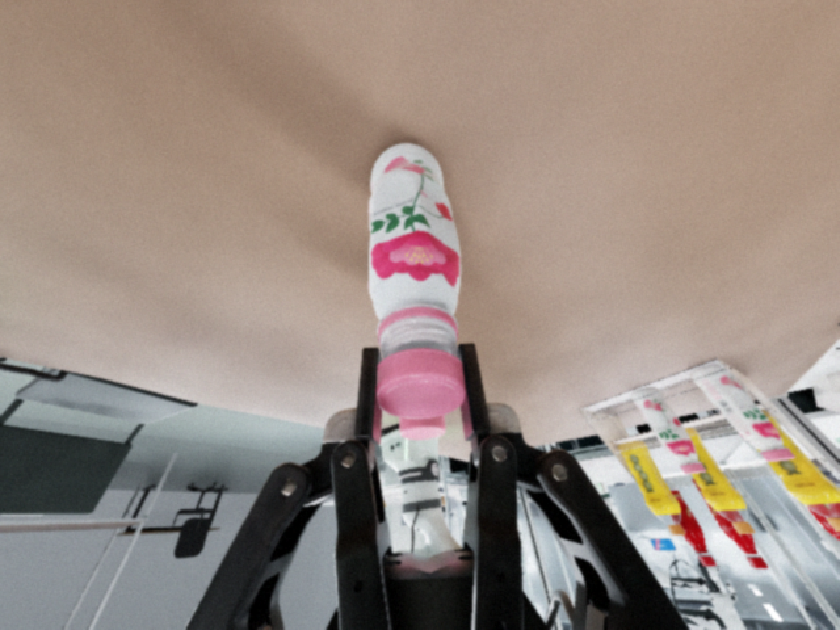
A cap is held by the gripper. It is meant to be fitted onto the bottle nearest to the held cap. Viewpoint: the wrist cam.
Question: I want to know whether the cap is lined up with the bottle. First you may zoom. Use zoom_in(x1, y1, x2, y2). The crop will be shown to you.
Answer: zoom_in(340, 290, 490, 440)
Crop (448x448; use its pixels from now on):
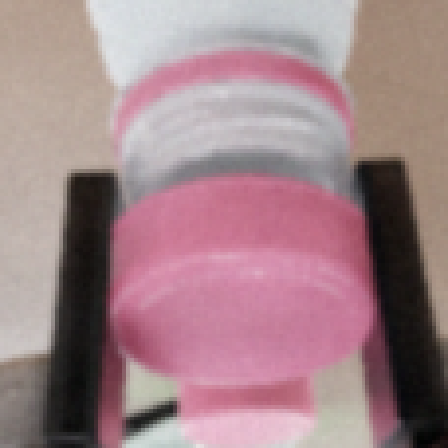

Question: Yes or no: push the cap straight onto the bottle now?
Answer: No. Tilt the cap's tail end 5.6° further from the camera, pivoting on its leading end. Then slide it straight on.
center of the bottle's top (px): (239, 206)
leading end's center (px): (239, 257)
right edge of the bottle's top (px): (347, 198)
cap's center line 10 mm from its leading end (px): (242, 318)
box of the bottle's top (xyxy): [129, 144, 347, 256]
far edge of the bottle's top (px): (242, 256)
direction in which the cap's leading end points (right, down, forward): [-0.04, -0.70, 0.71]
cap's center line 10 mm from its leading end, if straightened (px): (244, 320)
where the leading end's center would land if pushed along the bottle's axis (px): (236, 205)
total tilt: 5.7°
